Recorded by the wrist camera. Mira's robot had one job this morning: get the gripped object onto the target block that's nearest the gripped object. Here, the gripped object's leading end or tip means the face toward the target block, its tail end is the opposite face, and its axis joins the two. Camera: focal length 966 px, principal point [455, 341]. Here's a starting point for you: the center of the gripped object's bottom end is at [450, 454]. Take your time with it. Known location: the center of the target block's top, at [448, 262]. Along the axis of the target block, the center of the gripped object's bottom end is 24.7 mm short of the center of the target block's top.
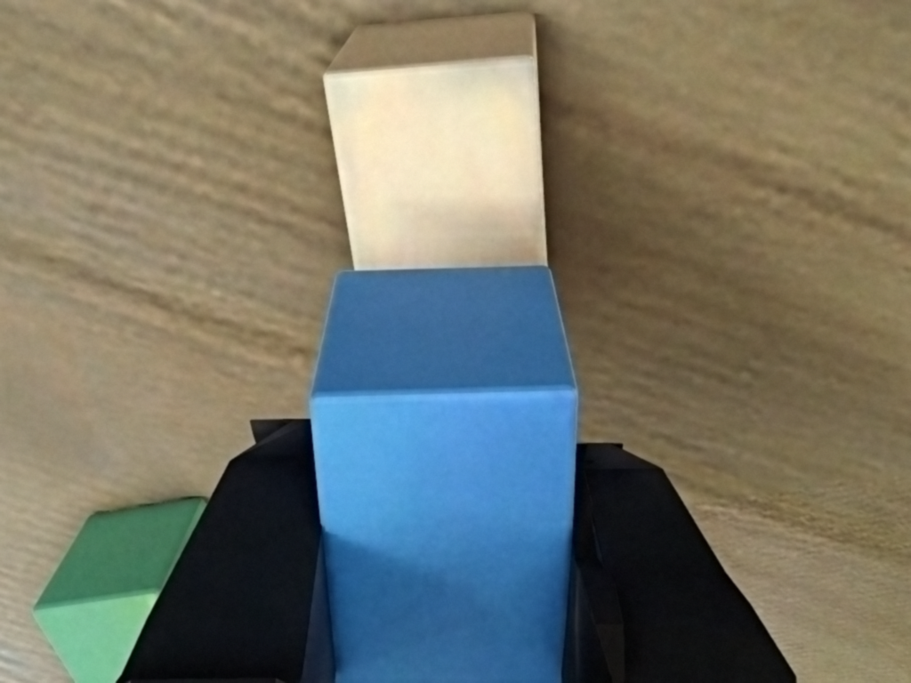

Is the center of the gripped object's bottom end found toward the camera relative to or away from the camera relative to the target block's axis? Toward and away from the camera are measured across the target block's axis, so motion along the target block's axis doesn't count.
Away
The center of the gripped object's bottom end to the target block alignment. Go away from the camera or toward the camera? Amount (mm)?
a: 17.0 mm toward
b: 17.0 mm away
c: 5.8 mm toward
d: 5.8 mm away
a
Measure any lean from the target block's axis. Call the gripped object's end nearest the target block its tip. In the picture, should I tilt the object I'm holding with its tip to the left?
No
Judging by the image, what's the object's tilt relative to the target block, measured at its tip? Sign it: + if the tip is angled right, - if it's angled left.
-5°
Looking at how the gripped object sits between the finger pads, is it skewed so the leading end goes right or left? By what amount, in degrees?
0°
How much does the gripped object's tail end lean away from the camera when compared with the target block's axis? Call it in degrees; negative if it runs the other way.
-1
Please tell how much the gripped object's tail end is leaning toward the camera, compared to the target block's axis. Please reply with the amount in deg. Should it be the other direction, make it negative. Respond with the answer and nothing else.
1
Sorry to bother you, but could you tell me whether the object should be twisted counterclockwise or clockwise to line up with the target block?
Counterclockwise
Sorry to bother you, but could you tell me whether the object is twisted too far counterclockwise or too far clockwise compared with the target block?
Clockwise
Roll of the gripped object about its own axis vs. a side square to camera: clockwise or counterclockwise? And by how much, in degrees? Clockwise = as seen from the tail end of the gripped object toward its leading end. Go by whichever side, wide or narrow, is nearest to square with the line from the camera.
0°
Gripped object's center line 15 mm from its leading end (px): [451, 526]
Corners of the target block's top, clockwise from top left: [318, 71], [536, 53], [556, 422], [377, 429]
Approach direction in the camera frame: [0.07, -0.50, 0.86]
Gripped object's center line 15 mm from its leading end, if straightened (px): [441, 526]
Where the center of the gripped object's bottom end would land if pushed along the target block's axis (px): [461, 361]
